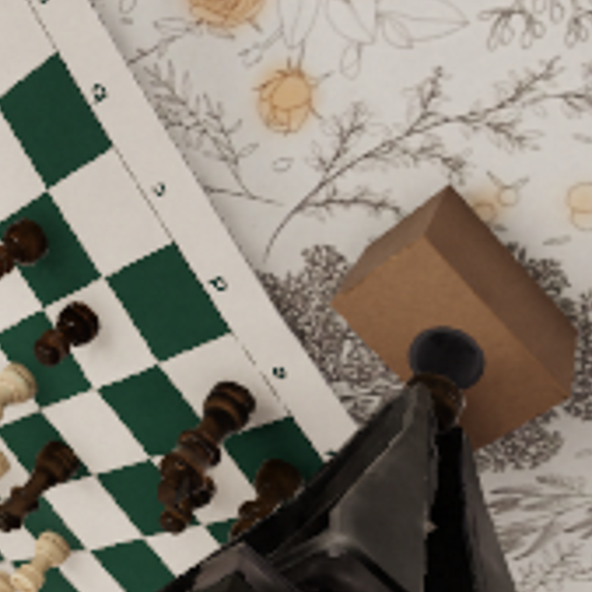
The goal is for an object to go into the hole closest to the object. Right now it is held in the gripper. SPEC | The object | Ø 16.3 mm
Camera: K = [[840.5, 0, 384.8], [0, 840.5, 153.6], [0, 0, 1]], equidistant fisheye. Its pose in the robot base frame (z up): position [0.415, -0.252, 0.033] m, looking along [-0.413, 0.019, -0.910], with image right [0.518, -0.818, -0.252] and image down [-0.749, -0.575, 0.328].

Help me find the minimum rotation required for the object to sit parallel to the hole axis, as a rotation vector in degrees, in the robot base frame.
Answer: [0, 9, 0]
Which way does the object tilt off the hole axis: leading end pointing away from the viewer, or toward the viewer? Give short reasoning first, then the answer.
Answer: If it were straight, the object would be seen about 38° from end-on
It's seen about 47° from end-on
Its tail end leans 47 - 38 = 9° away from the viewer, so its leading end points toward the viewer
So: Toward
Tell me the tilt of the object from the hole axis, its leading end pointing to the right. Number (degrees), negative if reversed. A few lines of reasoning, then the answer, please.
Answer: Leading end at x=433, y=395
10 mm back along its center line: x=422, y=422
If it were straight, that would be at x=425, y=418
The difference has a component of 1.7 px to the left
At about 4.06 px/mm, that's 1.7 / 4.06 = 0.4 mm
Its tail end leans asin(0.4 / 10) = 2° that way, so its leading end points to the right
So: 2
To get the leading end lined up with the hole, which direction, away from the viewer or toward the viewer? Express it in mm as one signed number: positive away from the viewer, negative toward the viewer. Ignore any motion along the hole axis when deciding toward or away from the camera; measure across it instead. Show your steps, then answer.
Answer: Leading end at x=433, y=395, hole at x=446, y=360
Gap along the axis ≈ 16.6 mm
Pushed straight in, it lands at x=446, y=360
Its miss has a component of 0.6 px away from the viewer
Scale that way ≈ 3.0 px/mm
Offset = 0.6 / 3.0 = 0.2 mm
So: -0.2
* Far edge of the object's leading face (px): x=426, y=415
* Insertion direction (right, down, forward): [0.25, -0.33, 0.91]
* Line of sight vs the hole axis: 35°
